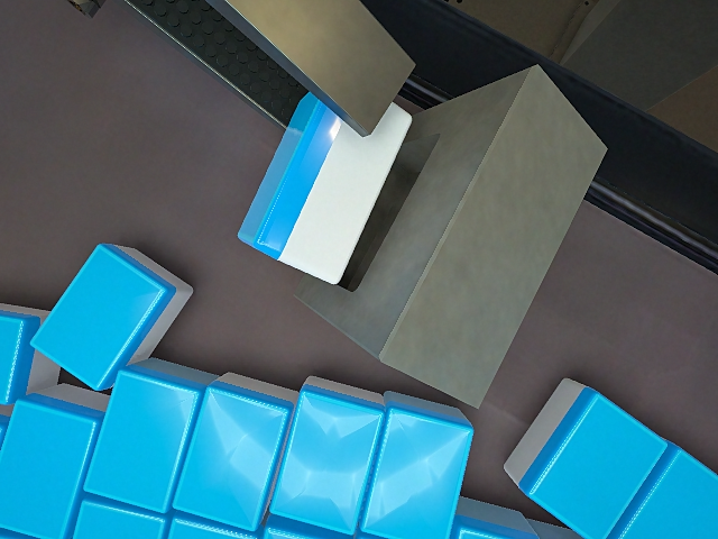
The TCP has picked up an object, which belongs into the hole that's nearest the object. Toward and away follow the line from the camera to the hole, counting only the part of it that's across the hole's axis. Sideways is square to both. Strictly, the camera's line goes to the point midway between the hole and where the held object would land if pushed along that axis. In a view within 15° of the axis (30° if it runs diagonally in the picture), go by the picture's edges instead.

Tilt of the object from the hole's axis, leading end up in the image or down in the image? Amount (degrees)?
Up, 5°
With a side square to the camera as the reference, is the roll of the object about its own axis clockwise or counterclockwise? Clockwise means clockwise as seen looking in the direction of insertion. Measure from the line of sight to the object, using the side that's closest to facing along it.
Counterclockwise
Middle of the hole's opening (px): (369, 210)
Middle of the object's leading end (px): (351, 201)
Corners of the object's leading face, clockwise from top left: (361, 138), (416, 115), (338, 287), (302, 268)
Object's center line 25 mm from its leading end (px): (279, 161)
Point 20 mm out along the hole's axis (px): (319, 175)
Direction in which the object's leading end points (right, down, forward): [0.82, 0.39, 0.42]
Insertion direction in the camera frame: [0.77, 0.47, 0.43]
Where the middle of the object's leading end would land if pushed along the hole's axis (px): (369, 214)
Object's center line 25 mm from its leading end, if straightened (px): (283, 154)
